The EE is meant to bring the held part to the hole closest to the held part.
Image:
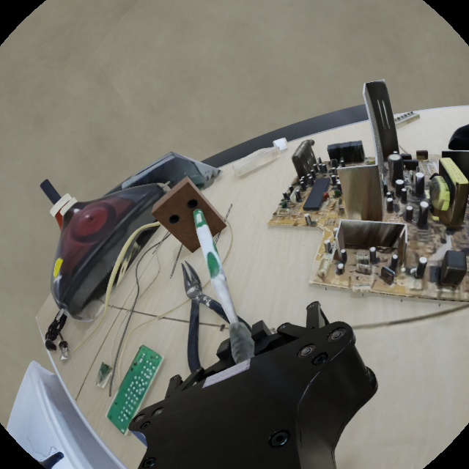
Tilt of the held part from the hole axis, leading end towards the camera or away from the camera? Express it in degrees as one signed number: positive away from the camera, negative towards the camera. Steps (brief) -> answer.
If it were straight, the held part would be seen about 23° from end-on
It's seen about 28° from end-on
Its rear end leans 28 - 23 = 5° away from the camera, so its leading end points towards the camera
Final answer: -5
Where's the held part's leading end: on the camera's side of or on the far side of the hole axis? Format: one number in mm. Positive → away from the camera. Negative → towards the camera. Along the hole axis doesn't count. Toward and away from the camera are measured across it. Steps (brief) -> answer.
Leading end at (197, 212), hole at (192, 203)
Gap along the axis ≈ 11.1 mm
Pushed straight in, it lands at (196, 208)
Its miss has a component of 5.9 px away from the camera
Scale that way ≈ 0.75 px/mm
Offset = 5.9 / 0.75 = 7.9 mm
Final answer: 7.9
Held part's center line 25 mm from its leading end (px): (200, 222)
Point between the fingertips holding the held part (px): (248, 342)
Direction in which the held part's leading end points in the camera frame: [-0.29, -0.53, 0.80]
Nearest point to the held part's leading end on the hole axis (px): (193, 207)
